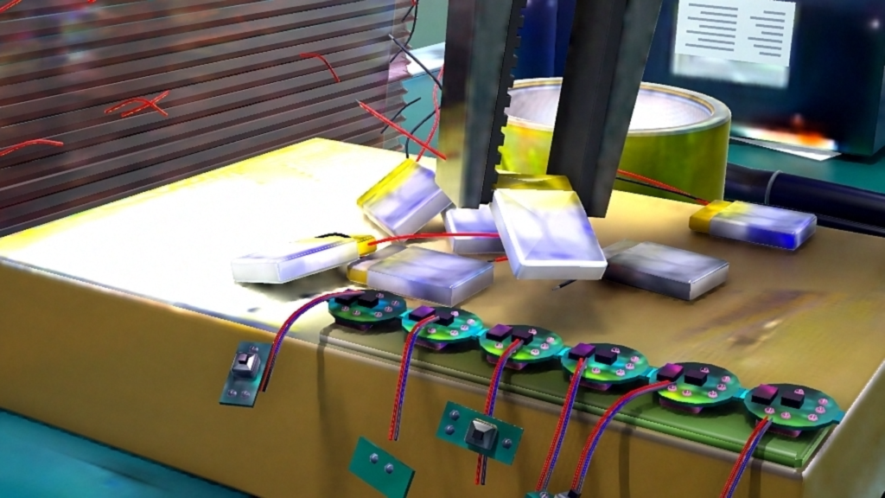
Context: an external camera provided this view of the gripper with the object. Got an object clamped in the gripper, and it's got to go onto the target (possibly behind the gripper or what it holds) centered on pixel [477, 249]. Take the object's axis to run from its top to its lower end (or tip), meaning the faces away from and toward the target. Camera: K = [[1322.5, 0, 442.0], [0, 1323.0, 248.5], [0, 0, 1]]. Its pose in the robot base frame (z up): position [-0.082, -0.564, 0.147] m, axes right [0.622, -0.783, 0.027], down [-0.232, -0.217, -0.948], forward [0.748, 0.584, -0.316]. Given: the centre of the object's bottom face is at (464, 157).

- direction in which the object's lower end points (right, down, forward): [-0.24, 0.71, 0.66]
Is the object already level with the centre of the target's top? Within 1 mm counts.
no
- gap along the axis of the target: 30.6 mm
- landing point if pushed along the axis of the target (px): (460, 285)
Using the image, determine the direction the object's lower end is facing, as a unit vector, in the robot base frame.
[0.18, 0.42, -0.89]
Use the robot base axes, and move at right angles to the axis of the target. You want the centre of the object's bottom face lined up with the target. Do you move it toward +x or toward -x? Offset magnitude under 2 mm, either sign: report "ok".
+x
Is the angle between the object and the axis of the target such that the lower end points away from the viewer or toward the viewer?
away
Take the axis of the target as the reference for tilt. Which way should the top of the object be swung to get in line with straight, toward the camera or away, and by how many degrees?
Away from the camera, 24°
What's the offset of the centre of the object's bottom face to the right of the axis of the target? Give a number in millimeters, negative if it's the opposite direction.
-4.0
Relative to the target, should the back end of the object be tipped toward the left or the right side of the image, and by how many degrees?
Toward the left side, 13 degrees
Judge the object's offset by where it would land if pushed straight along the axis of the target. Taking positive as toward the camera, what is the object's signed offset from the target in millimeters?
+26.9 mm
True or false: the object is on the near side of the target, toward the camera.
True
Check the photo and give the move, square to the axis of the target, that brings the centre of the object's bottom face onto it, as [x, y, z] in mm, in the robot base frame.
[24.0, 12.9, 0.0]
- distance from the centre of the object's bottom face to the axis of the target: 27.2 mm
